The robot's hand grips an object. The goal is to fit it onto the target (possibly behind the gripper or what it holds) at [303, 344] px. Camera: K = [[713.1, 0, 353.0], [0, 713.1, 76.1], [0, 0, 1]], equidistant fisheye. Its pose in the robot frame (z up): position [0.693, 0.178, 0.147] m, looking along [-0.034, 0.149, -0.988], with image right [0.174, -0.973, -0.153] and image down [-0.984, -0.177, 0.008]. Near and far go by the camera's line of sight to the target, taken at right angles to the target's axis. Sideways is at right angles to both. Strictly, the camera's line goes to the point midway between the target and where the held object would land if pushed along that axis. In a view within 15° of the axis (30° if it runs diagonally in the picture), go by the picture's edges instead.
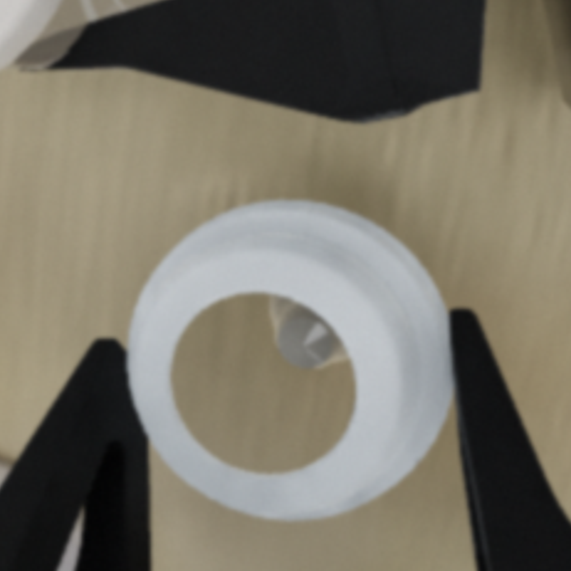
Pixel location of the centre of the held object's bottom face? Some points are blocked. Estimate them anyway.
(291, 359)
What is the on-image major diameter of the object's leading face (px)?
317
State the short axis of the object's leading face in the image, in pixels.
302
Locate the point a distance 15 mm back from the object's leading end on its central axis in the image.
(272, 376)
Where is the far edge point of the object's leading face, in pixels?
(212, 480)
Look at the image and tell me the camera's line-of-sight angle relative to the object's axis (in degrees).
14
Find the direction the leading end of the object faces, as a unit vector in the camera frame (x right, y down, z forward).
[0.10, 0.23, 0.97]
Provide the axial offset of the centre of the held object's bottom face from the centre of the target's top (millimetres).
7.5
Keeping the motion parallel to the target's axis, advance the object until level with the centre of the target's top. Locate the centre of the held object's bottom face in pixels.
(302, 343)
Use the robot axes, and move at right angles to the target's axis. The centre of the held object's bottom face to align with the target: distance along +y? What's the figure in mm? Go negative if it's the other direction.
-0.3
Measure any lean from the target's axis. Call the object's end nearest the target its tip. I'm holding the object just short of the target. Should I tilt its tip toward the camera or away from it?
Toward the camera.
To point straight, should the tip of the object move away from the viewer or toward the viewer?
toward
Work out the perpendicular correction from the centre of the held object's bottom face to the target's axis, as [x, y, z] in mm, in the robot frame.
[-0.3, -0.3, 0.0]
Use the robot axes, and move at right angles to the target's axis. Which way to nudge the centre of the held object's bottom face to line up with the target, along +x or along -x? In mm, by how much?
0.3 mm -x
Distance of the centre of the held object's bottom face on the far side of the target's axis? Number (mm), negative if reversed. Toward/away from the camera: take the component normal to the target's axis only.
-0.2
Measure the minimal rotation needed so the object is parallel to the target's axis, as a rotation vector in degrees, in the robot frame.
[-1, -14, 0]
